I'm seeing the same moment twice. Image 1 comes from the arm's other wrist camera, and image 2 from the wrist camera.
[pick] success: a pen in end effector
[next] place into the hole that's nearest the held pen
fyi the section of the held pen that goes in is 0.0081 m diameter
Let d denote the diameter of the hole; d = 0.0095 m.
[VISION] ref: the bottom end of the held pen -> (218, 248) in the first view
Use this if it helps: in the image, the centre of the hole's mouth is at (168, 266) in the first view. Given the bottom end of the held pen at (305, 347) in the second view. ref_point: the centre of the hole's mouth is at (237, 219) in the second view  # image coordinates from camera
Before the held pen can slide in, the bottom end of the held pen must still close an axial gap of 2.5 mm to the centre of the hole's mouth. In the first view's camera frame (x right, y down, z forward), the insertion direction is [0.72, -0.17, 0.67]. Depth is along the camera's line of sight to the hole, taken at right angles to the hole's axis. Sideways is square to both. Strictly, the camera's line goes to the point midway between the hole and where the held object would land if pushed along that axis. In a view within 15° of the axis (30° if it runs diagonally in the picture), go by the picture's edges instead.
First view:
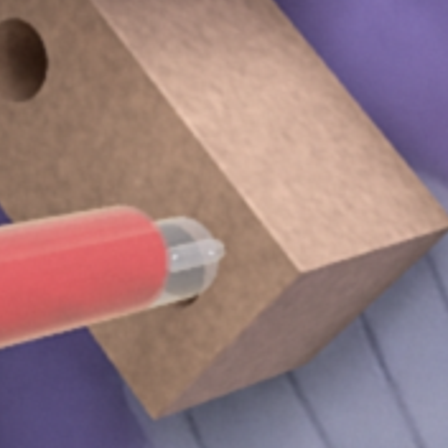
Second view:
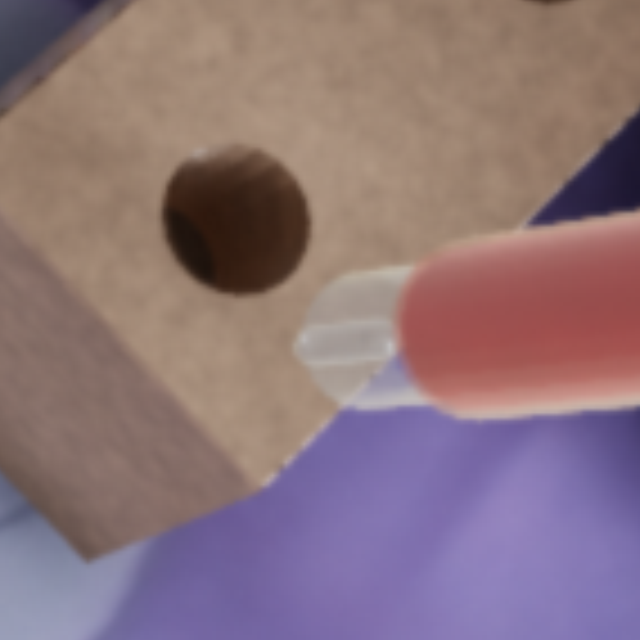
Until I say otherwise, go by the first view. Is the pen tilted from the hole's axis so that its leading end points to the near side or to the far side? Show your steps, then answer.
If it were straight, the pen would be seen about 37° from end-on
It's seen about 29° from end-on
Its tail end leans 37 - 29 = 8° to the near side, so its leading end points to the far side
Answer: Far side
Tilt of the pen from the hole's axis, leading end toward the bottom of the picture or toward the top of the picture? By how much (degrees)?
Down, 1 deg
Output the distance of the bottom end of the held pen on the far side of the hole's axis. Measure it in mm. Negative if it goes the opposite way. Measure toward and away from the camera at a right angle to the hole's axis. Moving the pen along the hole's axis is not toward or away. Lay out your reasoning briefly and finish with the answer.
The first view: leading end at (218, 248), hole at (168, 266)
The second view: leading end at (305, 347), hole at (237, 219)
Let g be the gap along the axis, d the offset away from the first view's camera, and s the offset downward in the first view
s ≈ -0.3 mm
In the first view it looks -5.4 mm out along the axis: 0.63 g + 0.78 d = -5.4
In the second view it looks 8.8 mm across the axis (down is positive): -0.98 d - 0.22 s = 8.8
Solving: g = 2.5 mm, d = -8.9 mm
Answer: -8.9
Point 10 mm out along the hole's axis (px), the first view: (109, 283)
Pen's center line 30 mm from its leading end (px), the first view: (59, 285)
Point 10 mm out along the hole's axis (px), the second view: (301, 182)
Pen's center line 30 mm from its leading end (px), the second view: (558, 315)
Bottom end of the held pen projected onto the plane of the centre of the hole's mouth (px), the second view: (289, 355)
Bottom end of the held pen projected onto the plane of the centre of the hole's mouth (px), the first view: (232, 244)
